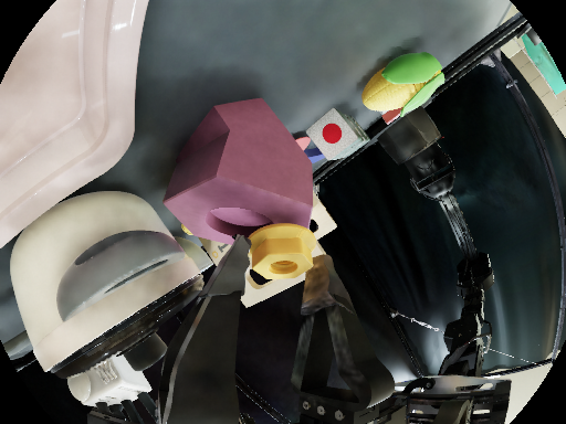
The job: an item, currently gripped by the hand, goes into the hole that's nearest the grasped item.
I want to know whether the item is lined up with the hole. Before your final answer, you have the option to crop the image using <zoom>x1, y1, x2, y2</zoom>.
<zoom>140, 100, 440, 400</zoom>
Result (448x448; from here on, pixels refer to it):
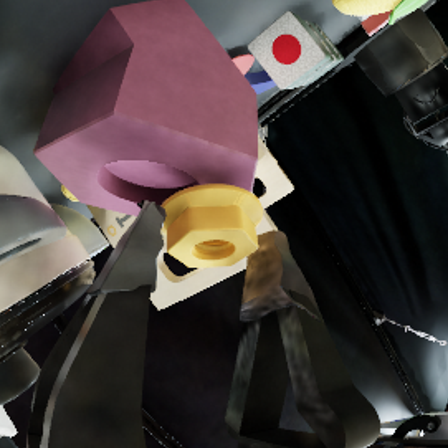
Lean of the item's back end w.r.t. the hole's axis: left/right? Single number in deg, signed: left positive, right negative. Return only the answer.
-5
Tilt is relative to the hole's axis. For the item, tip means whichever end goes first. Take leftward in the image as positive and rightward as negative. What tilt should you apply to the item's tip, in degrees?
-5°
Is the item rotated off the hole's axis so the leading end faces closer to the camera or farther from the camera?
Farther
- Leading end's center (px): [210, 216]
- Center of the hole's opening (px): [148, 186]
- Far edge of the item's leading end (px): [205, 241]
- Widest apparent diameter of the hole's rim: 106 px
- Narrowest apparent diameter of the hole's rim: 43 px
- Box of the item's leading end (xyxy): [157, 182, 262, 241]
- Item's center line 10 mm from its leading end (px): [212, 242]
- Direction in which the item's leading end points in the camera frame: [-0.08, -0.74, 0.67]
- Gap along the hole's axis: 8.7 mm
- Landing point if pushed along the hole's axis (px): [211, 191]
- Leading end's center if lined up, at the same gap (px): [144, 210]
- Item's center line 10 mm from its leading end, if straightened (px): [208, 245]
